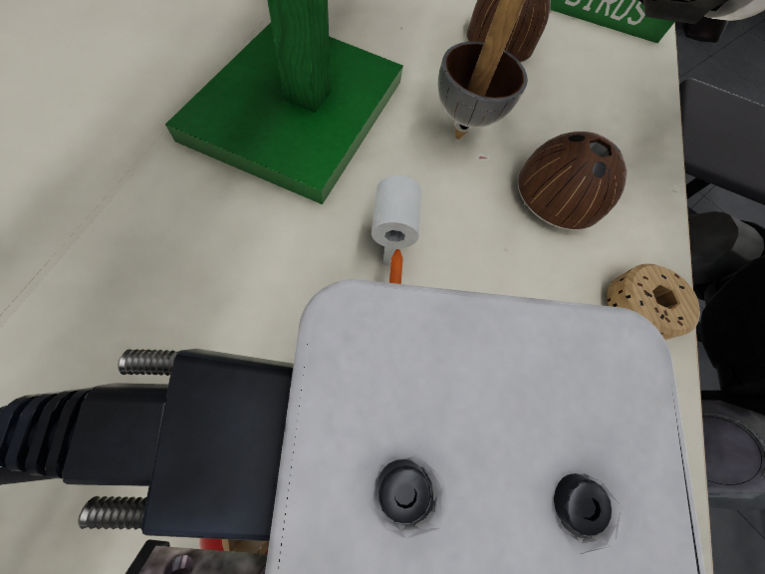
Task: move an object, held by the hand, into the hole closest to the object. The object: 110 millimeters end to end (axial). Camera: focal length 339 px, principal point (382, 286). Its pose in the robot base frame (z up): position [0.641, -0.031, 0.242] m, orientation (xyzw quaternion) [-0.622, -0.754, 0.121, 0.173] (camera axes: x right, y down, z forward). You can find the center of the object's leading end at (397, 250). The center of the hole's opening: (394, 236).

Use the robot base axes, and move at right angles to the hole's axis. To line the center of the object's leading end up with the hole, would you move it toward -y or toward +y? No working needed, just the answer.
-y
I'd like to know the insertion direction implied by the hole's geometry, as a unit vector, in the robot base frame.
[-1.00, -0.08, 0.00]
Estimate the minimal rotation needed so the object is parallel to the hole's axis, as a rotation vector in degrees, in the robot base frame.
[0, 0, 0]
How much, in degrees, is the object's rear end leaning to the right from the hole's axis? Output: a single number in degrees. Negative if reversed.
0
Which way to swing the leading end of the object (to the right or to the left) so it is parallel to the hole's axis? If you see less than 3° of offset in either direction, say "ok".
ok
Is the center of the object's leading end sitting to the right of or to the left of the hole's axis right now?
right
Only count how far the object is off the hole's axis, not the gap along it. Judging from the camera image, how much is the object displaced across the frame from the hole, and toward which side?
2.3 mm toward the right
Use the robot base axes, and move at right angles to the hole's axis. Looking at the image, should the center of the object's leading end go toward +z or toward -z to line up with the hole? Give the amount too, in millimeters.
+z, 1.6 mm
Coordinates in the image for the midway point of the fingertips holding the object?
(383, 415)
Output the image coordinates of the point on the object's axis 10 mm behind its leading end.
(396, 265)
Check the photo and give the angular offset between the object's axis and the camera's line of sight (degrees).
60°
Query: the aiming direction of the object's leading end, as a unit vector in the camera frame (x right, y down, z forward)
[0.09, -0.91, 0.40]
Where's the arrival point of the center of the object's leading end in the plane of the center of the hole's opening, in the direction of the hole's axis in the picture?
(398, 238)
